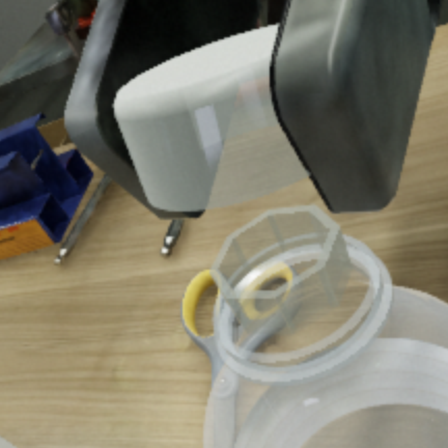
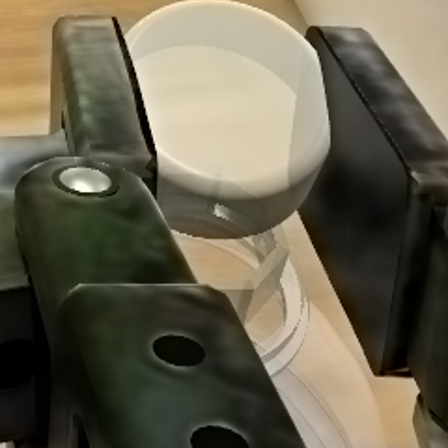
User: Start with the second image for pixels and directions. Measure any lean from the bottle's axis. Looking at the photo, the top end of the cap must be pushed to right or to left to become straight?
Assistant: left

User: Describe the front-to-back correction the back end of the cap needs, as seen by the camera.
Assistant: Leaning away from the camera

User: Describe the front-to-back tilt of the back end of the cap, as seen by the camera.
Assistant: Leaning toward the camera

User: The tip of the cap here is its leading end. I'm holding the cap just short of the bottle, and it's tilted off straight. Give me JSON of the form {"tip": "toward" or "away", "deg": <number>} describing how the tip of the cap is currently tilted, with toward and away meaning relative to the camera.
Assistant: {"tip": "away", "deg": 13}

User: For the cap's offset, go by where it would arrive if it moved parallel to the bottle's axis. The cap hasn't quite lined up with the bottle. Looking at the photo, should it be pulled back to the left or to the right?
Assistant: It should be pulled back to the right.
